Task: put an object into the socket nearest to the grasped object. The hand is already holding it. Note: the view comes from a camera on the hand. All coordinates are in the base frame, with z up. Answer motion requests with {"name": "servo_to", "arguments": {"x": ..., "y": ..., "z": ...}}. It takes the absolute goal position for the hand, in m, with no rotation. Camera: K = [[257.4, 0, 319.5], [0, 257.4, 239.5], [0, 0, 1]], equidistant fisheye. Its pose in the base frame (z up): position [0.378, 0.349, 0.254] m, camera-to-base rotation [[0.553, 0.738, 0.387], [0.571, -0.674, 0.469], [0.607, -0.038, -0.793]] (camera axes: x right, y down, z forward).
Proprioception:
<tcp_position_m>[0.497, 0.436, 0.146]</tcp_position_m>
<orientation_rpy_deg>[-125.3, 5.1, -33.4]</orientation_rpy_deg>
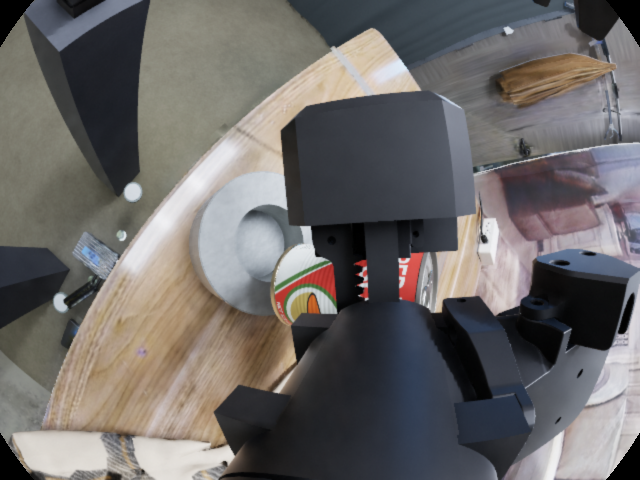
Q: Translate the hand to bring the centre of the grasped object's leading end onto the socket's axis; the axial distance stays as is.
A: {"name": "servo_to", "arguments": {"x": 0.465, "y": 0.452, "z": 0.146}}

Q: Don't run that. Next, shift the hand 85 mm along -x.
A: {"name": "servo_to", "arguments": {"x": 0.412, "y": 0.436, "z": 0.146}}
